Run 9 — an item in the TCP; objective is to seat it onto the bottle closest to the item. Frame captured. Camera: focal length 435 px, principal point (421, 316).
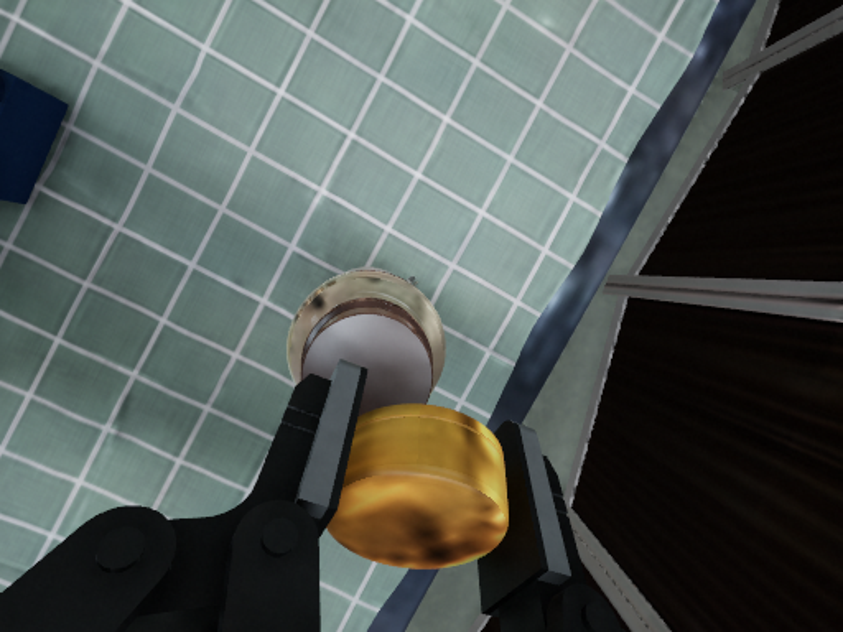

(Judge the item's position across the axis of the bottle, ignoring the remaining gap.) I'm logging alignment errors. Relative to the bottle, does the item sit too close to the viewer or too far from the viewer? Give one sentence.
It sits too far from the viewer.
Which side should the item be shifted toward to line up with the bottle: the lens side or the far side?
the lens side
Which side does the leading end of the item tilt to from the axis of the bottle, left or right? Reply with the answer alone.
right
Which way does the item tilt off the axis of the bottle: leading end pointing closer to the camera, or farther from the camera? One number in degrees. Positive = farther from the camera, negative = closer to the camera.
-30
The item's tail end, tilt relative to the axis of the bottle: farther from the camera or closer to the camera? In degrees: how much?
farther, 30°
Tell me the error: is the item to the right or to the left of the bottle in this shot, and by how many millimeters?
To the right, 9.8 millimeters
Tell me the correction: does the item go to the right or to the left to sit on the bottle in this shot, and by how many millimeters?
To the left, 9.8 millimeters
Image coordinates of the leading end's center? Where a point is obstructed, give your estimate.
(418, 460)
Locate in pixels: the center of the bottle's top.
(367, 378)
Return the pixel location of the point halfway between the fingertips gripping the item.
(423, 433)
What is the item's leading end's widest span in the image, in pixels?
169 px
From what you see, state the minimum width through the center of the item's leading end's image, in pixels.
102 px
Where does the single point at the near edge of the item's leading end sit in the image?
(403, 403)
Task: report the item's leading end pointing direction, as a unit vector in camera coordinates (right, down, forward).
[0.05, -0.60, 0.80]
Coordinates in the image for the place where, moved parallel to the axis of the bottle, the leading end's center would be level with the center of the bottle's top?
(413, 437)
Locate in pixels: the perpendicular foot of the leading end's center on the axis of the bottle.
(367, 393)
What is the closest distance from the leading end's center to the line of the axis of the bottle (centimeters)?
2.03 cm
